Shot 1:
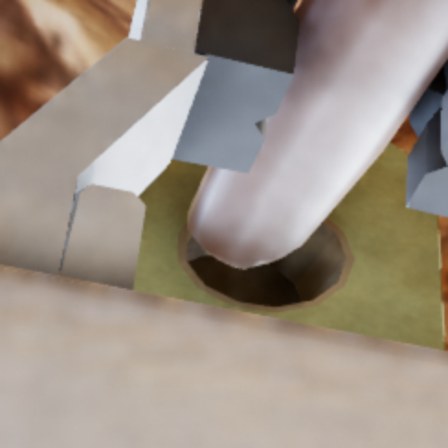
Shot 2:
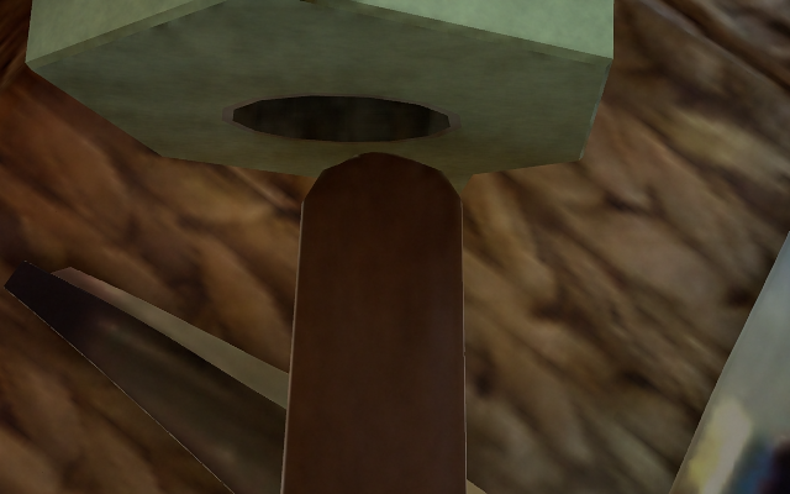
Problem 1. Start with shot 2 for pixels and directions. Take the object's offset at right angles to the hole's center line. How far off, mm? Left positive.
-5 mm

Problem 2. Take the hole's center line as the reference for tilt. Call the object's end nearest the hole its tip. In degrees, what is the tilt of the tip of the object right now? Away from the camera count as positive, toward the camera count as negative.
+2°

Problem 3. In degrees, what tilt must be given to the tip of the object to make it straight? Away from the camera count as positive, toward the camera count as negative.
-2°

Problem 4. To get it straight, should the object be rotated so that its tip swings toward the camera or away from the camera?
Toward the camera
